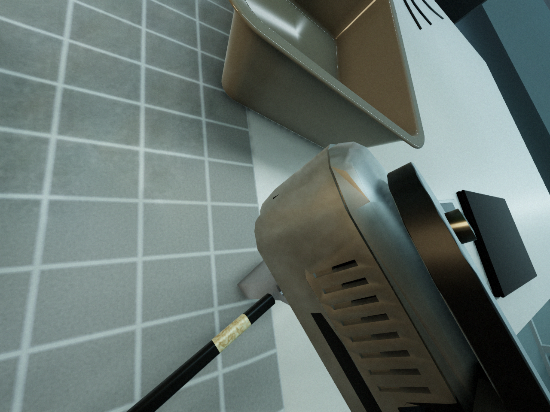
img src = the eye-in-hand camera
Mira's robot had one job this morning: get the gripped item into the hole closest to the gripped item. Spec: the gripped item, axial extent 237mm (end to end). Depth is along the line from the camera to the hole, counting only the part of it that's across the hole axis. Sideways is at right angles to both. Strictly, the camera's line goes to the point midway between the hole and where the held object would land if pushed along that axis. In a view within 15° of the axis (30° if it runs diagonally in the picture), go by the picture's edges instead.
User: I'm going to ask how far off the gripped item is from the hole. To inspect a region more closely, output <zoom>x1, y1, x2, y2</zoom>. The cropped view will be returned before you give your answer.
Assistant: <zoom>220, 270, 320, 370</zoom>
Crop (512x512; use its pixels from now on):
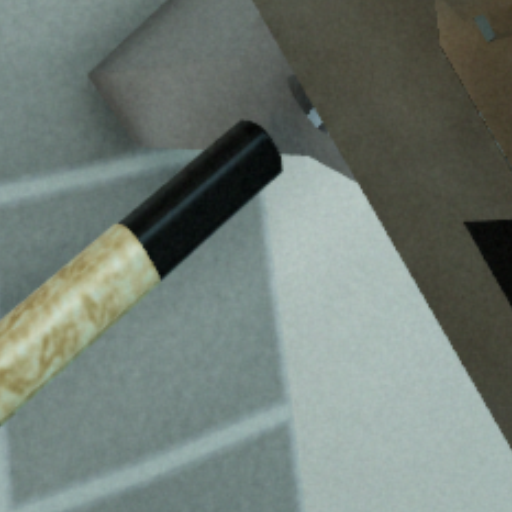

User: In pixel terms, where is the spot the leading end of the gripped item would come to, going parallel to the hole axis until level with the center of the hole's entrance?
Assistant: (287, 117)

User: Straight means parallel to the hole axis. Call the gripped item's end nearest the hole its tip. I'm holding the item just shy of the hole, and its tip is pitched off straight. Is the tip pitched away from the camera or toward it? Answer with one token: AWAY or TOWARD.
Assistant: TOWARD

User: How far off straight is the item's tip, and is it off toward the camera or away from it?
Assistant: 5°, toward the camera

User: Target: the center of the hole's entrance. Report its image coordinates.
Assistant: (324, 106)

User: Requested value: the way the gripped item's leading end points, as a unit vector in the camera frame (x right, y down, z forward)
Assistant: [0.73, -0.44, 0.51]

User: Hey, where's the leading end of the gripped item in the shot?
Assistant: (264, 142)

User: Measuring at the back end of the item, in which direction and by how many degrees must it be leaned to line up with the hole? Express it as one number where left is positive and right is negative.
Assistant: -7°

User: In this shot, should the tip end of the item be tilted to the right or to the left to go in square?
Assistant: It should be tilted to the left.

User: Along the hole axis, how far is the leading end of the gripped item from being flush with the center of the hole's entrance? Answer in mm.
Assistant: 4.3 mm

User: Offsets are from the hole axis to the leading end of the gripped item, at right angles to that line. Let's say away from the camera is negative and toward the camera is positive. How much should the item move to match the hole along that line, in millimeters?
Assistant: +8.9 mm

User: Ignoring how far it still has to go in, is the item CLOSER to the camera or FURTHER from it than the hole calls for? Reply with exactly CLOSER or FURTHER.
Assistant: FURTHER

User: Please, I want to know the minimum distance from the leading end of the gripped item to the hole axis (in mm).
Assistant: 9.3 mm

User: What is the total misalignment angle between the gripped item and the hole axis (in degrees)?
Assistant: 9°
